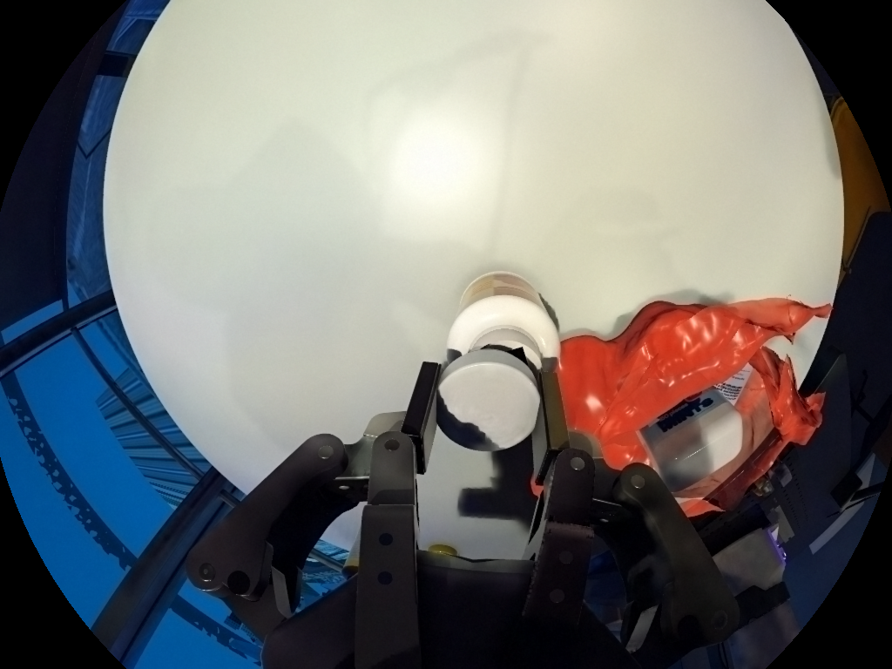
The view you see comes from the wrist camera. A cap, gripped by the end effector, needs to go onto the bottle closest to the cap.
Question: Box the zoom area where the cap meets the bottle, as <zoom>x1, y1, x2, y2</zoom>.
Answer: <zoom>370, 280, 580, 490</zoom>
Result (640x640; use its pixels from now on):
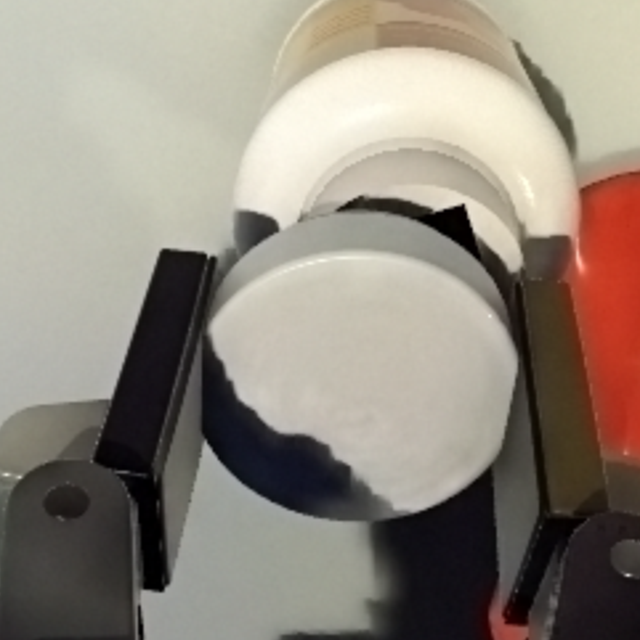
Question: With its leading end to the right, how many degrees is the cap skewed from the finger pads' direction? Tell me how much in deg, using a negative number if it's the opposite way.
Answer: -1
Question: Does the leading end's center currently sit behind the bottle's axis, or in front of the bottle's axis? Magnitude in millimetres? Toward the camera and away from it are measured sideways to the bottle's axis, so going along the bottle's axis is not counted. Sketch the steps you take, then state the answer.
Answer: Leading end at (357, 334), bottle at (410, 291)
Gap along the axis ≈ 6.1 mm
Pushed straight on, it lands at (358, 311)
Its miss has a component of 19.2 px away from the viewer
Scale that way ≈ 6.31 px/mm
Offset = 19.2 / 6.31 = 3.0 mm
Answer: 3.0 mm behind
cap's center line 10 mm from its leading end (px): (356, 375)
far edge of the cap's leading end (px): (359, 442)
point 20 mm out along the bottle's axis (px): (415, 373)
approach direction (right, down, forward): [0.14, -0.37, 0.92]
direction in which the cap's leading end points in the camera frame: [0.13, -0.36, 0.92]
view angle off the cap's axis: 31°
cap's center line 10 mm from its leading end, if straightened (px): (355, 376)
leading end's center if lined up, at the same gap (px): (412, 314)
